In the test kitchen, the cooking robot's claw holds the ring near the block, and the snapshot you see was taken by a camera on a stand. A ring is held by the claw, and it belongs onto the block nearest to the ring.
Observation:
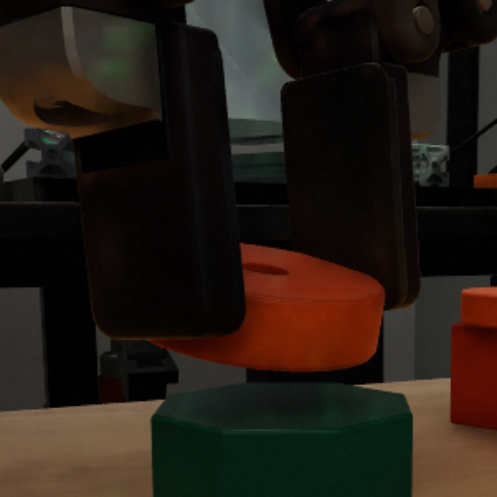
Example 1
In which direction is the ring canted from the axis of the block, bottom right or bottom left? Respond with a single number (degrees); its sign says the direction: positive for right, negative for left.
-8
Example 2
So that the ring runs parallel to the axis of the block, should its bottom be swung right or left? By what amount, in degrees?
right, 8°
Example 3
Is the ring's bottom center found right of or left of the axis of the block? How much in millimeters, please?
left, 4.6 mm
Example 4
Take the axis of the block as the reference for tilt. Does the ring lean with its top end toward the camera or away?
toward
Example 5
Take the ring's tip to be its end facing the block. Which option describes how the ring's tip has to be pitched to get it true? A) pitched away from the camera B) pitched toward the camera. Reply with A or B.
B
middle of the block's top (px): (285, 402)
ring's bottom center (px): (253, 333)
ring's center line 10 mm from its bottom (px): (262, 268)
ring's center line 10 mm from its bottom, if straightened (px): (252, 266)
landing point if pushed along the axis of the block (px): (254, 402)
